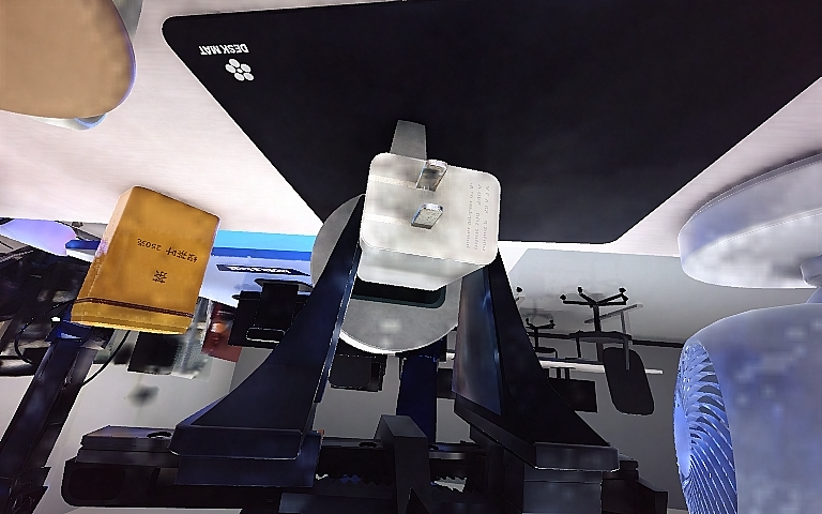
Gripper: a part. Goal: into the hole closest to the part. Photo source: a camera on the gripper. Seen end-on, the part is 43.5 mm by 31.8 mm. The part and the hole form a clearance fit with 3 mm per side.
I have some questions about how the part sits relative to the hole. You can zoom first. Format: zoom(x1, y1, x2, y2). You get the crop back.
zoom(240, 60, 530, 350)
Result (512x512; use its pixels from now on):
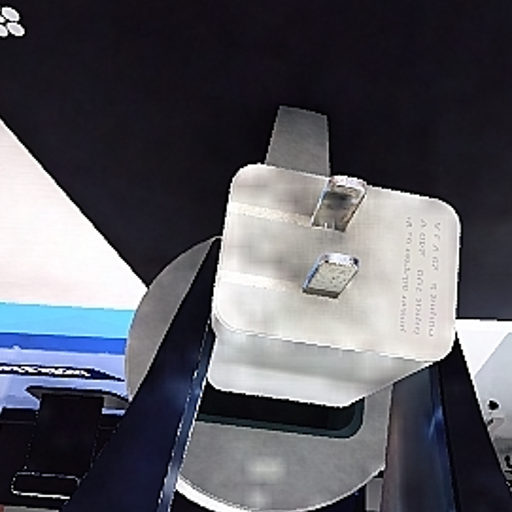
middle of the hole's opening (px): [278, 360]
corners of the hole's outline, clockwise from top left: [203, 288], [361, 314], [354, 433], [185, 412]
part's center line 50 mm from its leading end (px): [325, 289]
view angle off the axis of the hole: 19 deg
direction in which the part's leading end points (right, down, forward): [-0.17, 0.22, 0.96]
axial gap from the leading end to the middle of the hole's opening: 8.0 mm
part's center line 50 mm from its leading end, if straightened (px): [334, 270]
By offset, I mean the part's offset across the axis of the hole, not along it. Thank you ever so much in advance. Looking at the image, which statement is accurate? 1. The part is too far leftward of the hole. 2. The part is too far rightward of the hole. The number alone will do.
2
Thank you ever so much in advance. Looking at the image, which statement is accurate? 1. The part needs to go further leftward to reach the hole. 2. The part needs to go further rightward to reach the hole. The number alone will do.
1
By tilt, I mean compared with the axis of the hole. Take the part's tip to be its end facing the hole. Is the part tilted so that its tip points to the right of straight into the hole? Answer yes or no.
yes
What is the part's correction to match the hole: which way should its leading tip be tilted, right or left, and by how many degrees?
Left, 2 degrees
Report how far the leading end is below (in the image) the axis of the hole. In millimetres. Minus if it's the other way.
-2.4
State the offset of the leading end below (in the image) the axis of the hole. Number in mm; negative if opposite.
-2.4
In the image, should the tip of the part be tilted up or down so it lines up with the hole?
down
